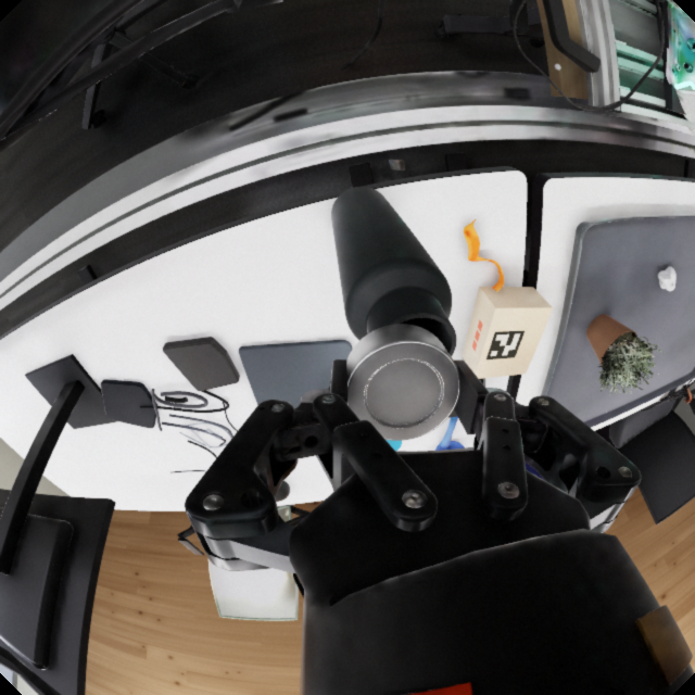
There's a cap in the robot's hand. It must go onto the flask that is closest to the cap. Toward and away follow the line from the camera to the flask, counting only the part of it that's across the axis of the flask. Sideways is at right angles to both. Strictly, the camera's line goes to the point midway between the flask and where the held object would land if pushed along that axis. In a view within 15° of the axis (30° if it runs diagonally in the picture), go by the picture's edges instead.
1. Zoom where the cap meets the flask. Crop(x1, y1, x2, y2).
crop(290, 230, 500, 440)
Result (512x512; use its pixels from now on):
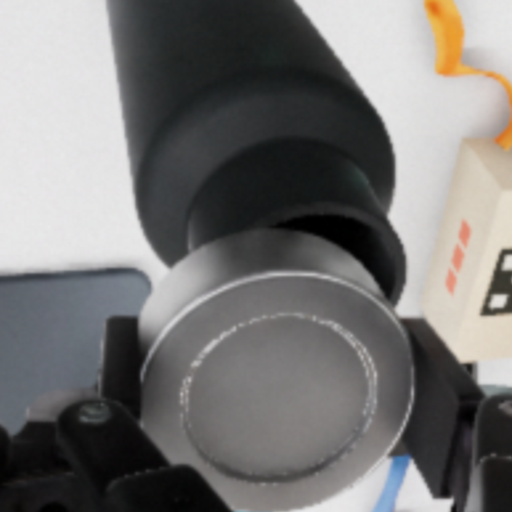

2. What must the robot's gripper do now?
Tilt the cap's tail end 16° further from the camera, pivoting on its leading end. Move the cap 0.0133 m to the right. Then guide it straight on.
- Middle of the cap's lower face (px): [263, 351]
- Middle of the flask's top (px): [307, 292]
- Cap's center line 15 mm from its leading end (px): [274, 386]
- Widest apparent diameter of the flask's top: 211 px
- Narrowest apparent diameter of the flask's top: 156 px
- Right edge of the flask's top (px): [407, 258]
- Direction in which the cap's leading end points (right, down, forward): [-0.01, -0.40, 0.92]
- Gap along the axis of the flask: 0.0134 m
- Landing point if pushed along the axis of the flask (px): [252, 310]
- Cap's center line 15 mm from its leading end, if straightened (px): [277, 402]
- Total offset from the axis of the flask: 0.0133 m
